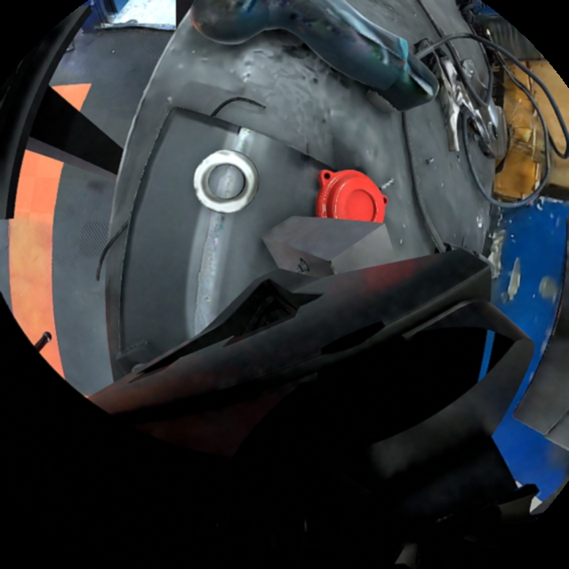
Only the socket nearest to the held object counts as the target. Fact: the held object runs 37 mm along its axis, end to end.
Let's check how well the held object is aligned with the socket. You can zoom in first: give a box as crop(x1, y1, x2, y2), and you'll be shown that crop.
crop(250, 220, 350, 320)
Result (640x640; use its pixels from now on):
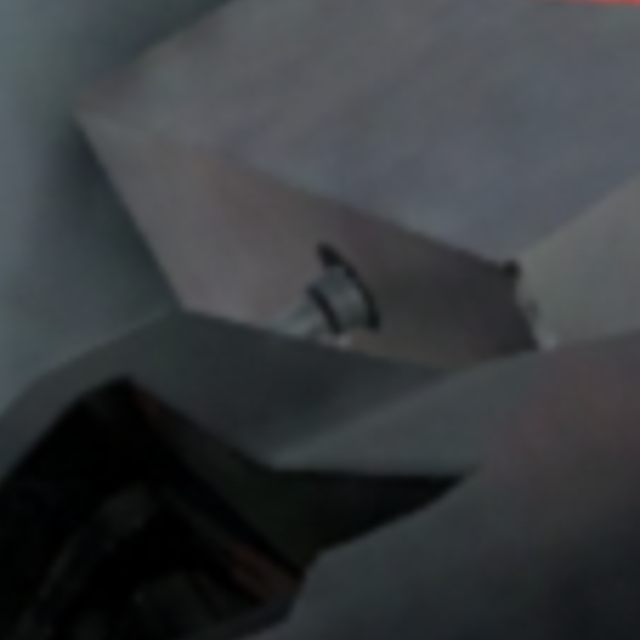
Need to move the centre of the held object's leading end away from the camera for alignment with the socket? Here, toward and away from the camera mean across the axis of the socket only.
yes
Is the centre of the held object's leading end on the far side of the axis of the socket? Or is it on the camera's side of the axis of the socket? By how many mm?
camera's side, 7.9 mm
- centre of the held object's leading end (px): (356, 290)
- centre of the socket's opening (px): (348, 287)
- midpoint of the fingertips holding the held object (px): (154, 425)
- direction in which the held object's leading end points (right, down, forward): [0.83, -0.54, 0.13]
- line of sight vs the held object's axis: 75 degrees
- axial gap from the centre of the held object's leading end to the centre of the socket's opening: 1.7 mm
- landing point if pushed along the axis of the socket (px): (377, 276)
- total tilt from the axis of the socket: 1 degree
